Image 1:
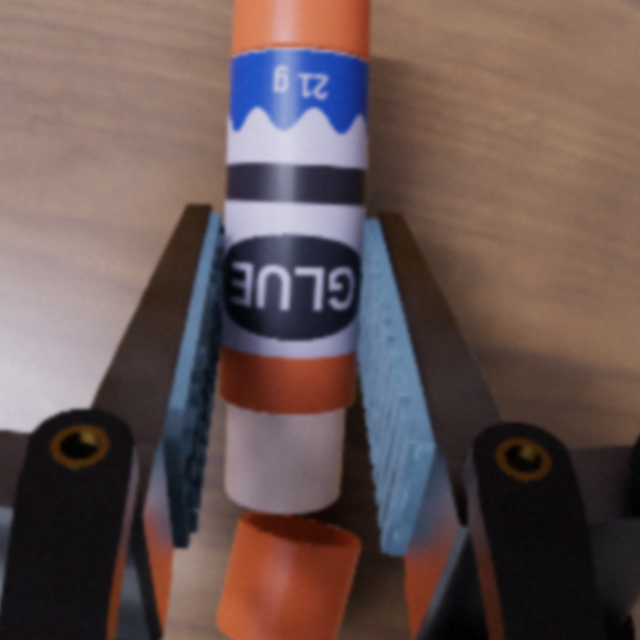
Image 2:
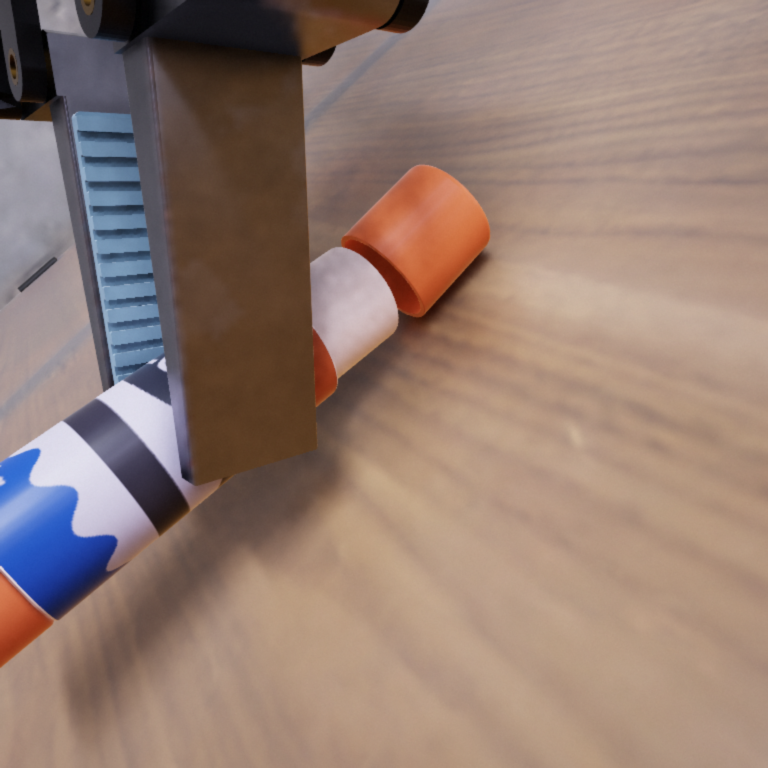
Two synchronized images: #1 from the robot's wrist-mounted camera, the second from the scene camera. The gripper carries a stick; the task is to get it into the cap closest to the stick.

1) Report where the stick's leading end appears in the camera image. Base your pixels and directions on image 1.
[282, 489]
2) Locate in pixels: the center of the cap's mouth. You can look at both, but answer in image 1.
[300, 529]
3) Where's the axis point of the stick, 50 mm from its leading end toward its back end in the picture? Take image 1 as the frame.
[293, 239]
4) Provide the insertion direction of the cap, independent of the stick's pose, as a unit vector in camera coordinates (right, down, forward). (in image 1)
[-0.22, 0.95, -0.20]
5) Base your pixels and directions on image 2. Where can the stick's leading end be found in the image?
[359, 293]
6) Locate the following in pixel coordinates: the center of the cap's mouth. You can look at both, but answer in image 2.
[382, 277]
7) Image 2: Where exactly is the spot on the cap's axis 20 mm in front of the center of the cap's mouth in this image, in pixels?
[323, 339]
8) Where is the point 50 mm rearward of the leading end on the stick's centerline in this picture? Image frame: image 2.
[172, 433]
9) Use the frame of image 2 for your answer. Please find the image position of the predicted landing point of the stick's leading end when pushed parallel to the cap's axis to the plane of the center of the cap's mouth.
[385, 267]
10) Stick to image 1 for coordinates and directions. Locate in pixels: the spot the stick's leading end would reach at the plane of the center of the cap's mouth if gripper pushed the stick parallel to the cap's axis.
[273, 528]
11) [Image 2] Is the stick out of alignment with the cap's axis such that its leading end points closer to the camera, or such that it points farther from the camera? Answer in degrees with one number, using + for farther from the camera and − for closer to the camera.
16
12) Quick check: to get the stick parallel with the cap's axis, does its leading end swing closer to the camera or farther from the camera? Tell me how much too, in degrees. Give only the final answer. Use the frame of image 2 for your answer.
closer, 16 degrees
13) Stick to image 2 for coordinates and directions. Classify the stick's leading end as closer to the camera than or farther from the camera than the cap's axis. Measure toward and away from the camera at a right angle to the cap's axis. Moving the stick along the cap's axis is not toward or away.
closer
